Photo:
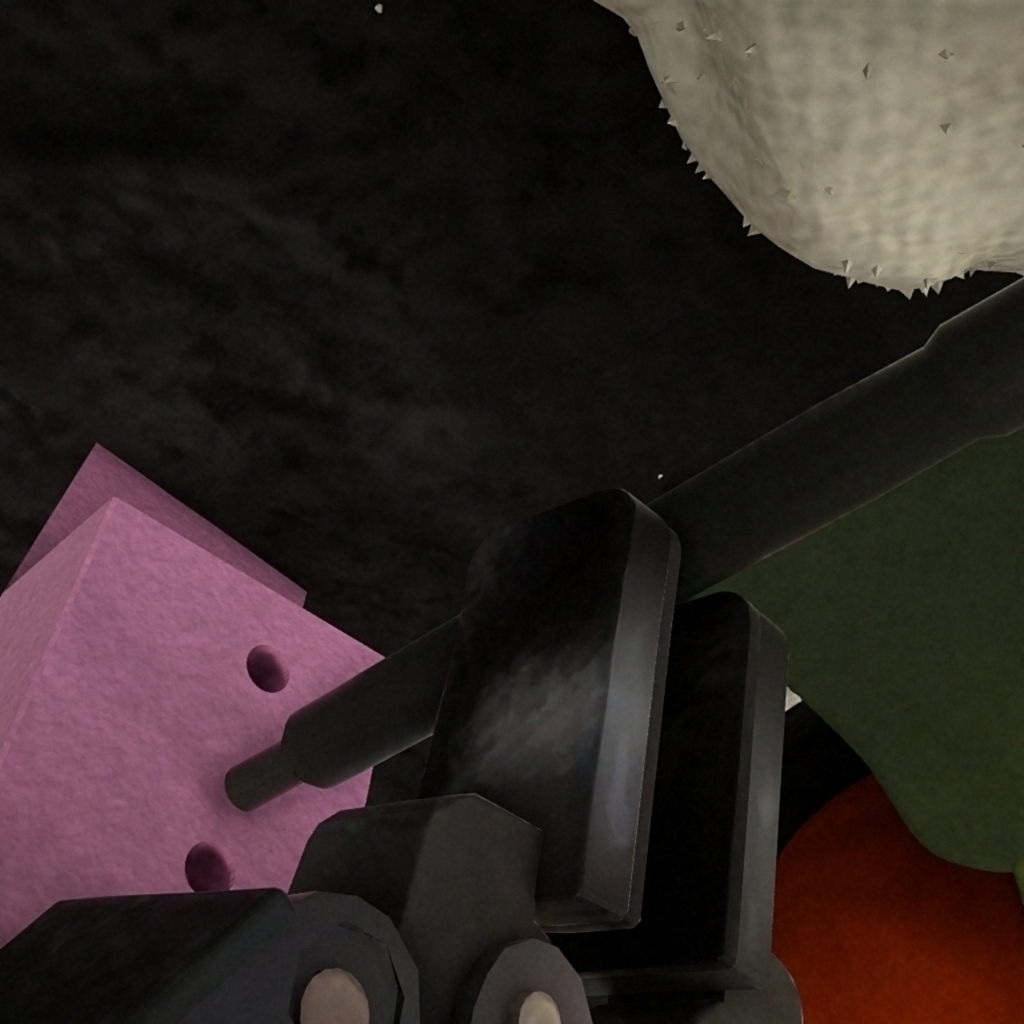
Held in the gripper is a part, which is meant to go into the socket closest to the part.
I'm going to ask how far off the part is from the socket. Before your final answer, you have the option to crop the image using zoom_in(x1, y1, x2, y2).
zoom_in(160, 640, 490, 970)
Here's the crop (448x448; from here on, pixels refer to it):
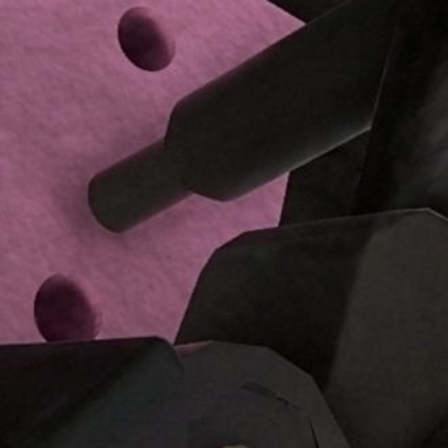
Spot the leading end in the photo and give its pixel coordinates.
(114, 201)
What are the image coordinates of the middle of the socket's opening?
(68, 311)
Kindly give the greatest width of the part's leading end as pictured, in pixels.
67
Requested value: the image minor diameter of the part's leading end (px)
49
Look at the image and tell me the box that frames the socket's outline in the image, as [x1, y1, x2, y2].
[33, 271, 102, 352]
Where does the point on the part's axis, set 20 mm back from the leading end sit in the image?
(267, 115)
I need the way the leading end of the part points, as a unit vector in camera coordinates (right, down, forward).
[-0.75, 0.47, 0.46]
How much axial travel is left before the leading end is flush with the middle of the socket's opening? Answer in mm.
5.6 mm
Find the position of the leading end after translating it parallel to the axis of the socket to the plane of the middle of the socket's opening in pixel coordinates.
(80, 218)
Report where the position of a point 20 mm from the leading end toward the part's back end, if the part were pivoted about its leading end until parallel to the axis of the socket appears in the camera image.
(248, 132)
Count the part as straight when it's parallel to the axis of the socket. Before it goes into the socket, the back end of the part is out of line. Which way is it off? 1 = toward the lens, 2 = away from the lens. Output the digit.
2
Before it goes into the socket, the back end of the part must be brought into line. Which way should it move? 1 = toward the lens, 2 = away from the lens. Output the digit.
1
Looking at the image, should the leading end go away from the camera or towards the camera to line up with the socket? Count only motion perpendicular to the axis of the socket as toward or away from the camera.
towards
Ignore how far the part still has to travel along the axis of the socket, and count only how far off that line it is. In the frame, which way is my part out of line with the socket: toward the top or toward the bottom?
top
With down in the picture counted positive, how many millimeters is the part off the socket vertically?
-7.0 mm
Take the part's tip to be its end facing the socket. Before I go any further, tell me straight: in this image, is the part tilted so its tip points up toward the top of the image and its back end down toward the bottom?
No
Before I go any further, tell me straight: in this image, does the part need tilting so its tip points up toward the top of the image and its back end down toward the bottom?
Yes
